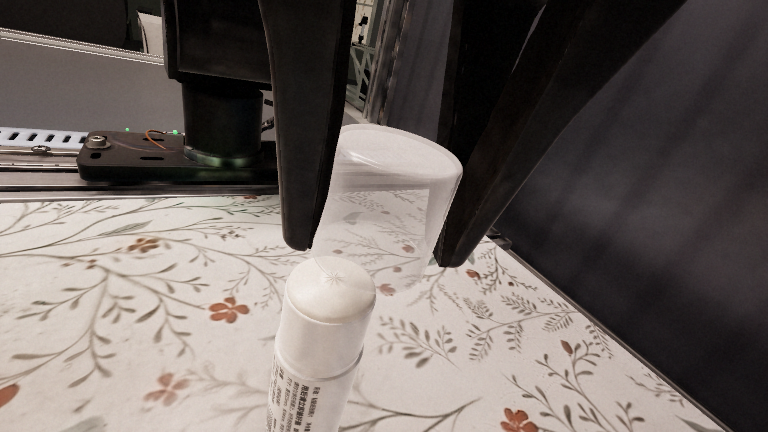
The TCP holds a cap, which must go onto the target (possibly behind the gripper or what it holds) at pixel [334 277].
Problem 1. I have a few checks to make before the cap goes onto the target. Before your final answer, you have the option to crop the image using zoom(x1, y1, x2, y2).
zoom(270, 110, 540, 380)
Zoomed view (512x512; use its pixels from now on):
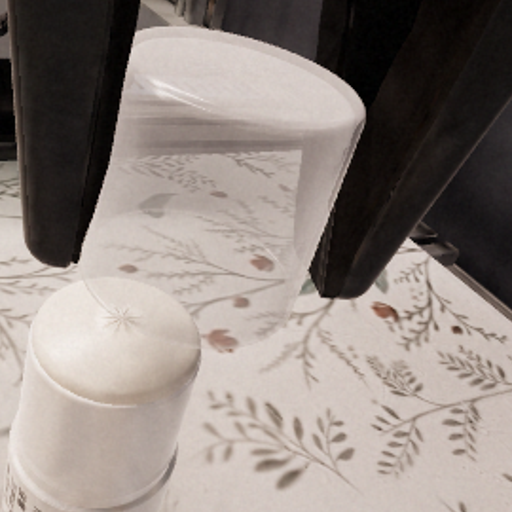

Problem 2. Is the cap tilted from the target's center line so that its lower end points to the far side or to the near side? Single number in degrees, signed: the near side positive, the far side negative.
-1

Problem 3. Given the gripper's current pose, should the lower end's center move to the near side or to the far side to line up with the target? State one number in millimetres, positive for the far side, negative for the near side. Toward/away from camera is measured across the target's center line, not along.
3.4

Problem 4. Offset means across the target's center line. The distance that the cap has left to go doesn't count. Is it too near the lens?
Yes

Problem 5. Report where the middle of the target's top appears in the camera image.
(122, 318)

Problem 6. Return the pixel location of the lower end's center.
(188, 269)

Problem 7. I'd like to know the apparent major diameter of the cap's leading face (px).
220

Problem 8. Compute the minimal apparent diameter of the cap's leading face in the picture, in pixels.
134

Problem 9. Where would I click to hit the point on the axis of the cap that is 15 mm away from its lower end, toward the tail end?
(220, 160)

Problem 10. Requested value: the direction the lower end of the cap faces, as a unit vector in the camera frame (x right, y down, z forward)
[-0.25, 0.83, 0.50]

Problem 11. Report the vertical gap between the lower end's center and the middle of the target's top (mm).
12.6

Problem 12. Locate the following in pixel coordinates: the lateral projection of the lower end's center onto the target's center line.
(139, 241)

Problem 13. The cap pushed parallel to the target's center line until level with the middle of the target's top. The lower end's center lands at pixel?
(167, 346)

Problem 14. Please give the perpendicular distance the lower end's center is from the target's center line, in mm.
7.4
